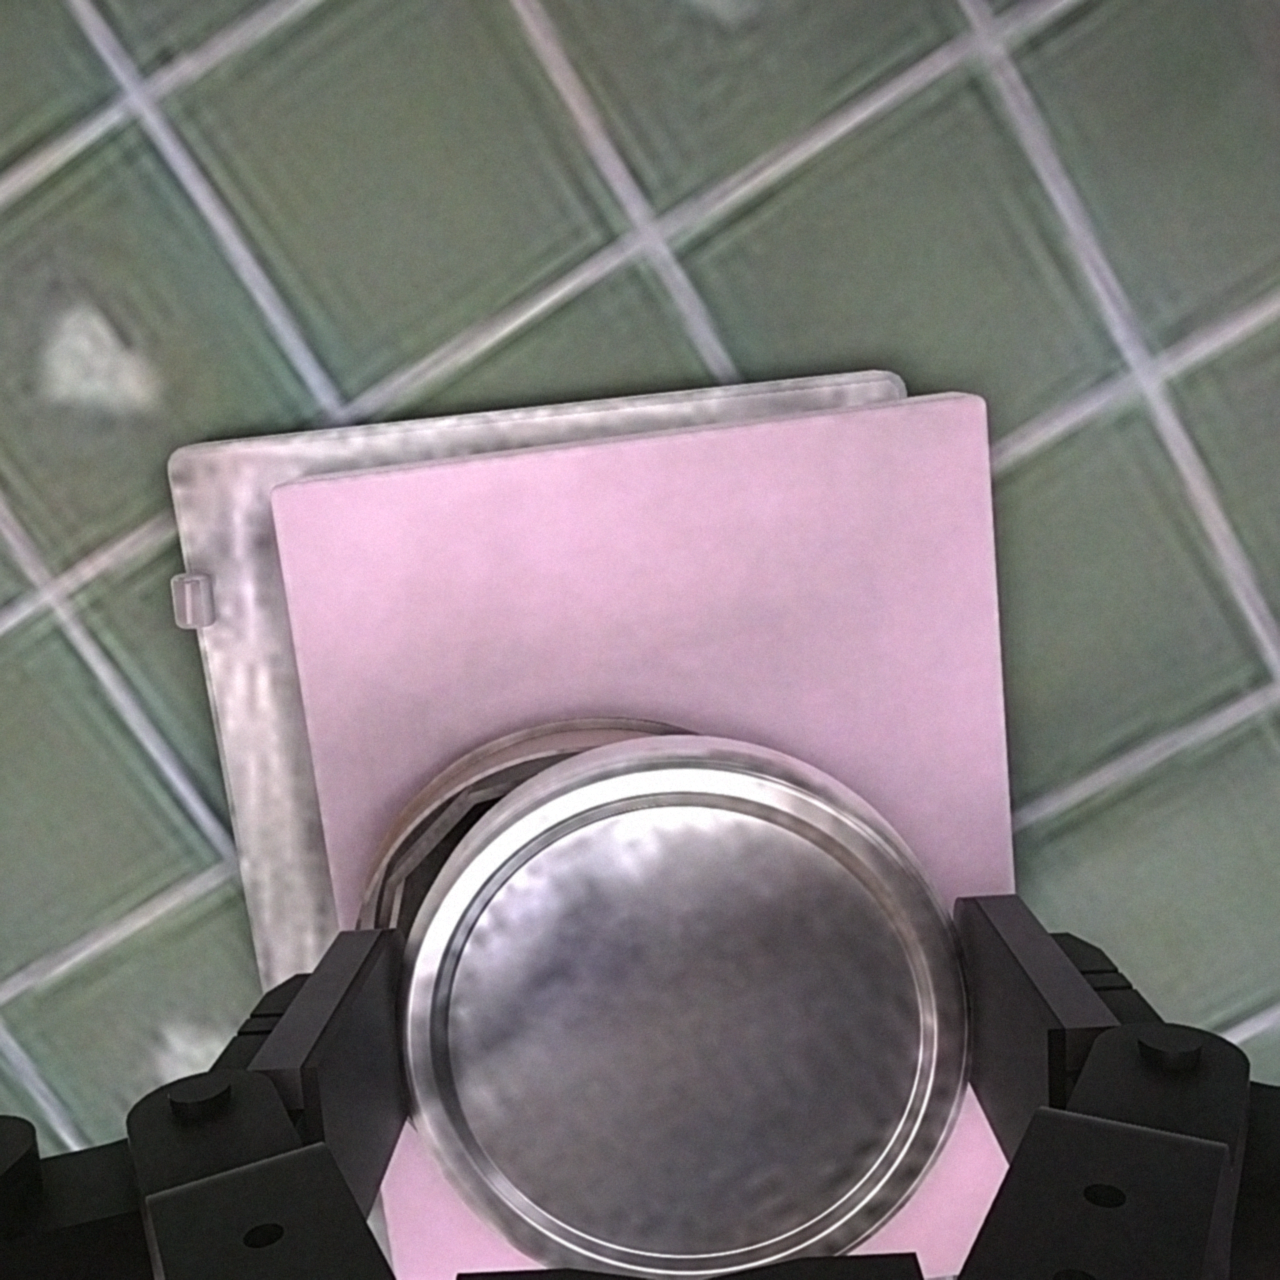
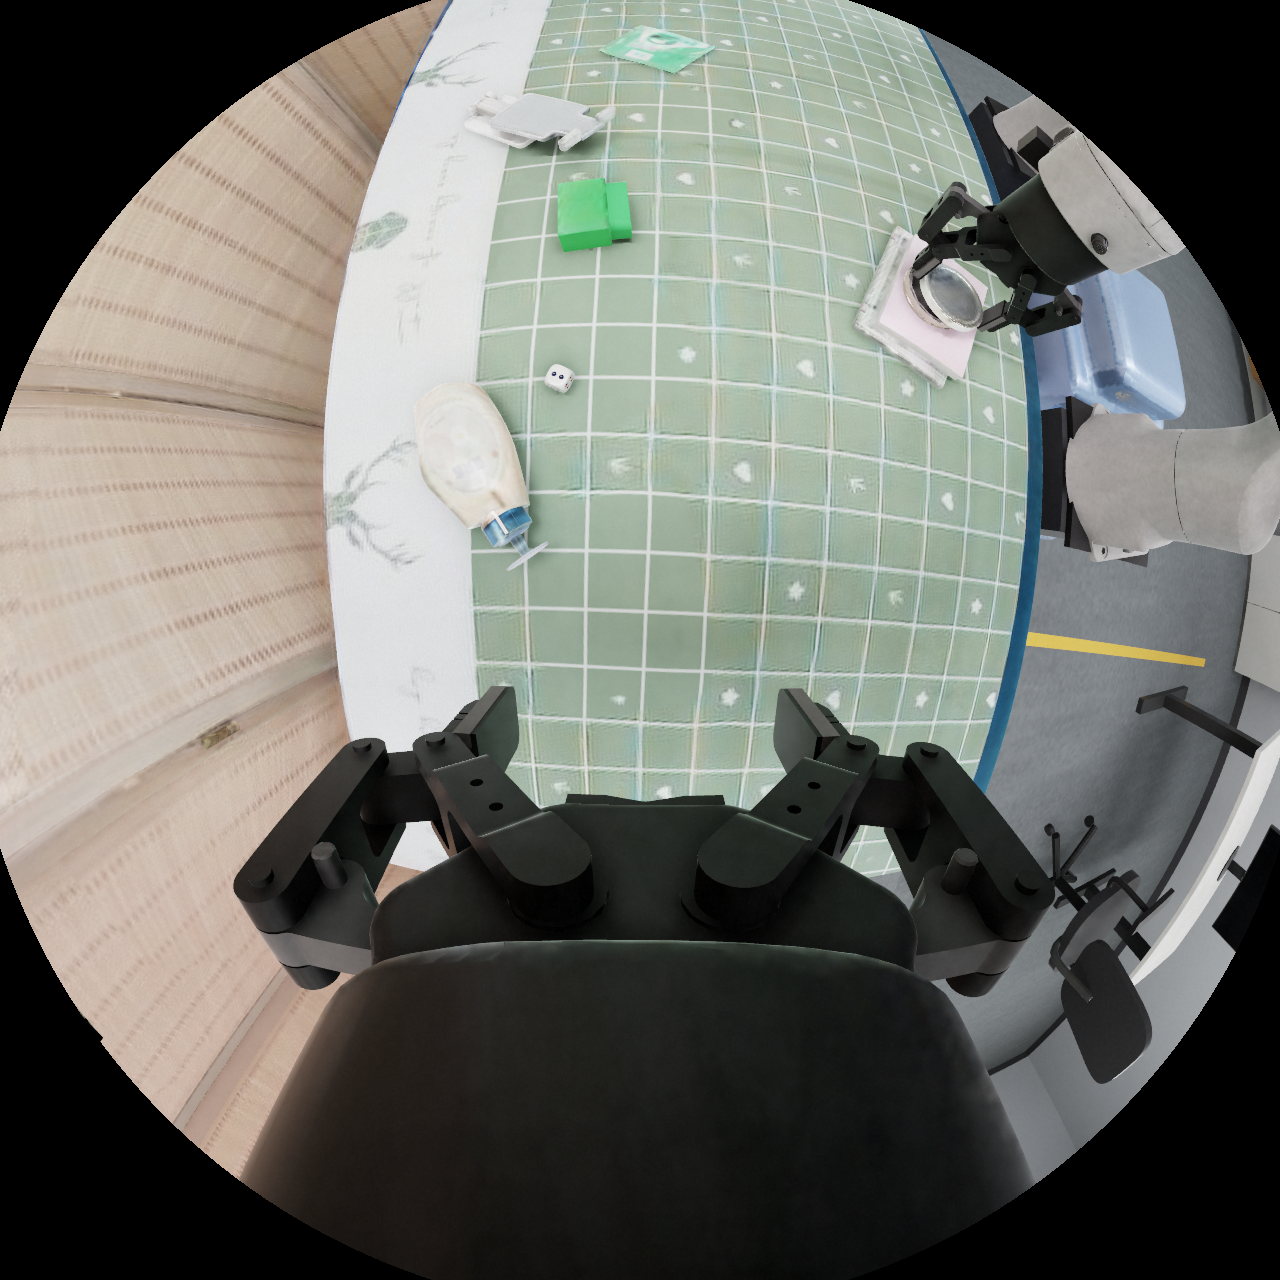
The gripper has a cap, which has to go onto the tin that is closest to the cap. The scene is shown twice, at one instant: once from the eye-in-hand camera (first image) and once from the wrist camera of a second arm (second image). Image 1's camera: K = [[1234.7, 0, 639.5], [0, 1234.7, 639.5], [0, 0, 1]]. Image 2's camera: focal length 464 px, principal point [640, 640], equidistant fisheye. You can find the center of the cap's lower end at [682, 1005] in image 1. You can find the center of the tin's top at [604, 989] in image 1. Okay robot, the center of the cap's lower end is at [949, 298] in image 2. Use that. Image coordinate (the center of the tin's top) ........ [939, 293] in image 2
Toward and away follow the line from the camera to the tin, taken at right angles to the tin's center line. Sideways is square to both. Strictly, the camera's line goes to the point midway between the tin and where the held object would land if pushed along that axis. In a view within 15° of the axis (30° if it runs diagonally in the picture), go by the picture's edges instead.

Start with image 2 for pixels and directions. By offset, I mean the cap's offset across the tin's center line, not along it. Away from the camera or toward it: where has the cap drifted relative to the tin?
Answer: Away from it
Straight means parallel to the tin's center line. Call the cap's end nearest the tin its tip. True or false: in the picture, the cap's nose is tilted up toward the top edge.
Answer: False
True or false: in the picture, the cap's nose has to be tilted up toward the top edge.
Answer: True
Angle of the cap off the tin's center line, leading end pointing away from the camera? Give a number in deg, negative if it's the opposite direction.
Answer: -6
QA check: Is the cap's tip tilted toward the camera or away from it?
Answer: The tip is tilted 6° toward the camera.
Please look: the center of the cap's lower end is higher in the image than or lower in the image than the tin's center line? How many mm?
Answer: Lower, 9.0 mm
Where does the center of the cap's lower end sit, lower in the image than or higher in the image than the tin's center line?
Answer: Lower
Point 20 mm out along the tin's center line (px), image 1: [593, 1082]
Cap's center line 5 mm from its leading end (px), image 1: [682, 1023]
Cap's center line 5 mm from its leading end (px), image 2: [953, 296]
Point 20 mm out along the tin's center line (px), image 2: [951, 285]
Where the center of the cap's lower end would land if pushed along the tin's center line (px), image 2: [947, 300]
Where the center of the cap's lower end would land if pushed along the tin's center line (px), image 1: [682, 987]
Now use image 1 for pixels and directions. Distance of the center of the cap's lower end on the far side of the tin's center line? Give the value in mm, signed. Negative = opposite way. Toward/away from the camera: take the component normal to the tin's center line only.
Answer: -1.0
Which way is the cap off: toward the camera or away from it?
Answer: Toward the camera, 1.0 mm.
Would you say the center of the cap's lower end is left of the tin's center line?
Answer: No
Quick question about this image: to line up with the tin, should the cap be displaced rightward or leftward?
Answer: It should be displaced leftward.
